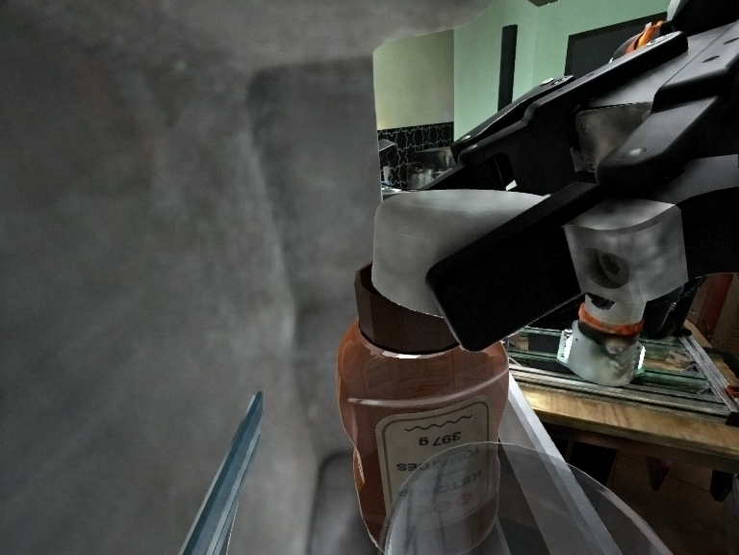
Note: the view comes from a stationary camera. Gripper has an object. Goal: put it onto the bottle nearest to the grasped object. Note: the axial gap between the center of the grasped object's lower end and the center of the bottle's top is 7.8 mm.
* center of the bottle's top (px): [413, 271]
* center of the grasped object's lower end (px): [459, 278]
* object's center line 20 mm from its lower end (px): [465, 213]
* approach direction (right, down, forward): [0.11, 0.91, 0.40]
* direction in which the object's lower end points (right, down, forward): [0.02, 0.93, 0.37]
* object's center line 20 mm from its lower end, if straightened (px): [459, 214]

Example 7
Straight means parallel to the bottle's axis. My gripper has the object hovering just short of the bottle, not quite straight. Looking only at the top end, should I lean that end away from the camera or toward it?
Toward the camera.

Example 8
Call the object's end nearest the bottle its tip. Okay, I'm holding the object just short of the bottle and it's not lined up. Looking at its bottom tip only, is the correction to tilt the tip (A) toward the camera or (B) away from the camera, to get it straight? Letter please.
B

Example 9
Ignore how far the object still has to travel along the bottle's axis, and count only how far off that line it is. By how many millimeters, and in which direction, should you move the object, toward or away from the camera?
24.1 mm away from the camera

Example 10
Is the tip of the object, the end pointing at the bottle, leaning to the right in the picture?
No

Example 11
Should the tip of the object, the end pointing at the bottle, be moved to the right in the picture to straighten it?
Yes
